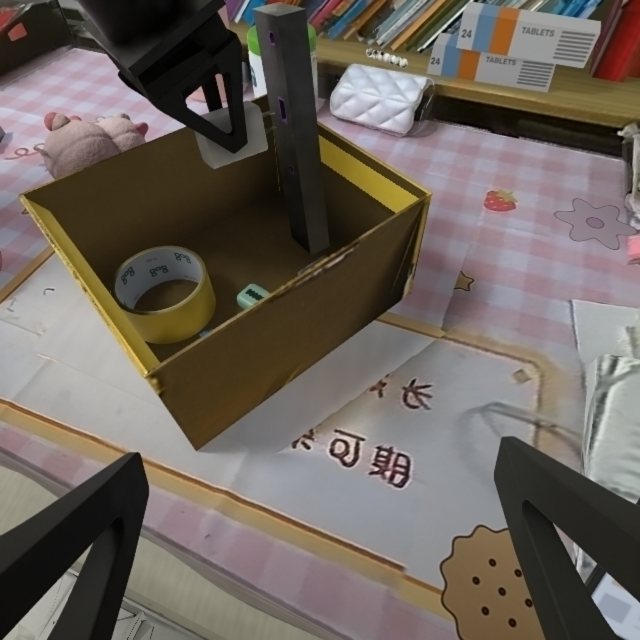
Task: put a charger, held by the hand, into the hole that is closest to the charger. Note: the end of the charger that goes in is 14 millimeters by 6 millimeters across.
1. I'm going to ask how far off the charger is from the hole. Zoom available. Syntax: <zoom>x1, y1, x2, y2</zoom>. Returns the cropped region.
<zoom>210, 60, 310, 160</zoom>
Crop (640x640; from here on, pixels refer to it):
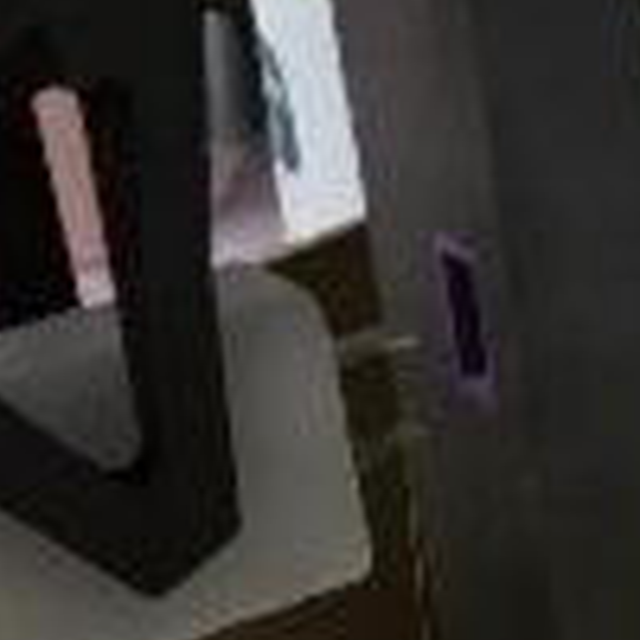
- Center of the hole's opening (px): [467, 325]
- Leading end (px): [415, 382]
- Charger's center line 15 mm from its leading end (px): [312, 416]
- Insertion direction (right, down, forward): [0.84, -0.44, 0.31]
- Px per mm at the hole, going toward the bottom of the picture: 8.9
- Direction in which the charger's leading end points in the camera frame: [0.84, -0.44, 0.33]
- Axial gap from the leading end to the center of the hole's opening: 5 mm
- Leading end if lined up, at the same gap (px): [432, 337]
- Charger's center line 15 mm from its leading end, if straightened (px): [311, 417]
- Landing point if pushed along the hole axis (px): [449, 370]
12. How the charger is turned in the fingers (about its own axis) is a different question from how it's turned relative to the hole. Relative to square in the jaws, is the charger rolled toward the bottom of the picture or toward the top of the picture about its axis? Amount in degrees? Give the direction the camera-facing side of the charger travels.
6.1 degrees up
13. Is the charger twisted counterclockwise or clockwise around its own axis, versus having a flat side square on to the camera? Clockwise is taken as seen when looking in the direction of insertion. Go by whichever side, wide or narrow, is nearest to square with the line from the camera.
Clockwise
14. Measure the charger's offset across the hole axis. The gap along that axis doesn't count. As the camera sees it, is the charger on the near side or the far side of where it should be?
the far side
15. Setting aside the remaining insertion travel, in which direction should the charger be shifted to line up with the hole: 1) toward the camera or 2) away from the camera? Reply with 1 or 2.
1
